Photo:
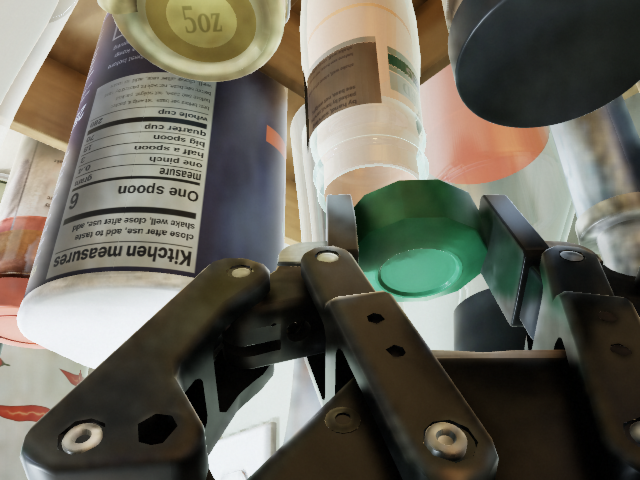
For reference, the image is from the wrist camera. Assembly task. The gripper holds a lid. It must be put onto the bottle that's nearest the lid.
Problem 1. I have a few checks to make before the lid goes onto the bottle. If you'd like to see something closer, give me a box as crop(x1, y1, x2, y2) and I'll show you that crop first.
crop(250, 60, 560, 370)
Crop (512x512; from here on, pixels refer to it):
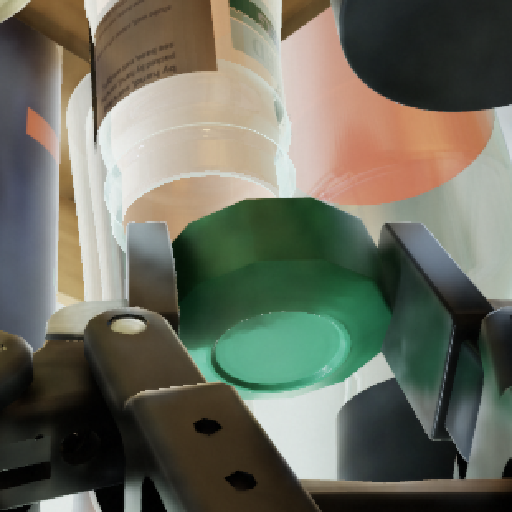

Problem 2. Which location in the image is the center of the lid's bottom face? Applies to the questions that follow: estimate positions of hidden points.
(265, 276)

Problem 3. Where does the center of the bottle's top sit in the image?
(202, 227)

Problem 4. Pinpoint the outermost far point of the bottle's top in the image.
(209, 274)

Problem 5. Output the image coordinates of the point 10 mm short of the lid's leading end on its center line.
(272, 318)

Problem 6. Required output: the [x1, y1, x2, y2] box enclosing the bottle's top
[112, 170, 294, 274]

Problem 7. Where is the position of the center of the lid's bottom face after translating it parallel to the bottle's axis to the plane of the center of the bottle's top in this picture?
(258, 220)

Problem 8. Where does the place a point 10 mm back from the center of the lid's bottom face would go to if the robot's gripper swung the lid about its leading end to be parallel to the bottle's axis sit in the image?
(271, 323)

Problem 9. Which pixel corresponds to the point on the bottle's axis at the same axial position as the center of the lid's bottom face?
(206, 282)

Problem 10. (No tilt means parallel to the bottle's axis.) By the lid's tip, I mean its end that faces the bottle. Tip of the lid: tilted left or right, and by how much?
Left by 1.5°

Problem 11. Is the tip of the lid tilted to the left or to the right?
The tip is tilted to the left.

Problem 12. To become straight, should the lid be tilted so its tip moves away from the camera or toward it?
It should be tilted so its tip moves toward the camera.

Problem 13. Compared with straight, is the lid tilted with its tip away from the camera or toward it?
It's tilted with its tip away from the camera.
